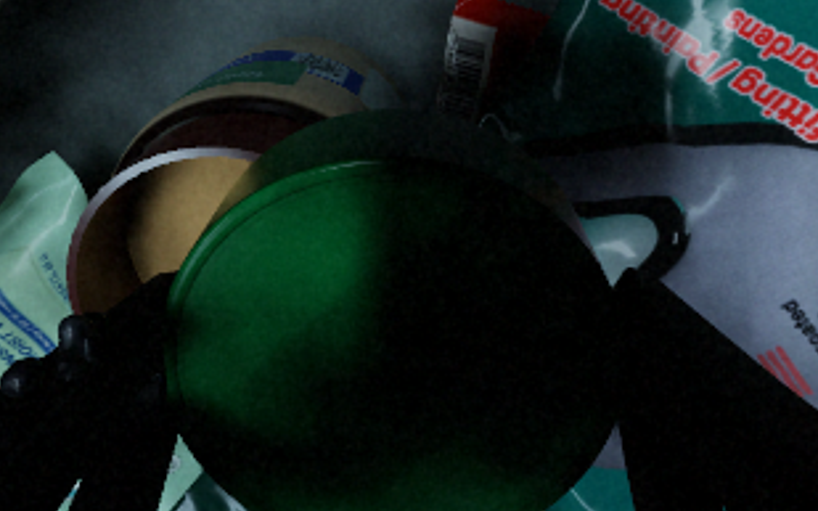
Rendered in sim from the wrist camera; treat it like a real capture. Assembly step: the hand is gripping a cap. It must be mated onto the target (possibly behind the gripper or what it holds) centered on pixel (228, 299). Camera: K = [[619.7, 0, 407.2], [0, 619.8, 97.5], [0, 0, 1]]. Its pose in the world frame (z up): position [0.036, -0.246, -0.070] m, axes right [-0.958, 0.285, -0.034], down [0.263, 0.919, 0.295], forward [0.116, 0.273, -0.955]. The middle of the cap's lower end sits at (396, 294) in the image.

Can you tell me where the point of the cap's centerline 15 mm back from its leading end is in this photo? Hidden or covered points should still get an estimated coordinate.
(392, 352)

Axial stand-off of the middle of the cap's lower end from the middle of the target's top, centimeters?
0.32 cm

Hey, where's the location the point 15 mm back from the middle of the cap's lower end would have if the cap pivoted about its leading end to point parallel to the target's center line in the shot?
(391, 354)

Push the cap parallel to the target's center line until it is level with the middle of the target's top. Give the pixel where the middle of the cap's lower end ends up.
(397, 283)

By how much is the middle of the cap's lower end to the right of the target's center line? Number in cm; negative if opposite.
2.82

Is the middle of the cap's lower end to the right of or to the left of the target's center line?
right

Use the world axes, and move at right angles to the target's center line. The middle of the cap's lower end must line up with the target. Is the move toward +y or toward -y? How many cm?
-y, 0.50 cm

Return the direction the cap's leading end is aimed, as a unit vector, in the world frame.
[0.02, 0.02, -1.00]

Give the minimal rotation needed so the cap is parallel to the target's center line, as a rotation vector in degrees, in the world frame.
[-1, 1, 0]

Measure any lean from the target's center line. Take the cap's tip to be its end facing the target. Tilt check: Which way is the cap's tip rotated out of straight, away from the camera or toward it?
The tip is rotated 2° away from the camera.

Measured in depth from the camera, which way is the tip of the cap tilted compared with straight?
Away from the camera

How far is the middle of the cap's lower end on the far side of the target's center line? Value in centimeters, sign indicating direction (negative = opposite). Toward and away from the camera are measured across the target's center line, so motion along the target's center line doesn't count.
-1.28

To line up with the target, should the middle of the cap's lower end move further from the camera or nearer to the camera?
further
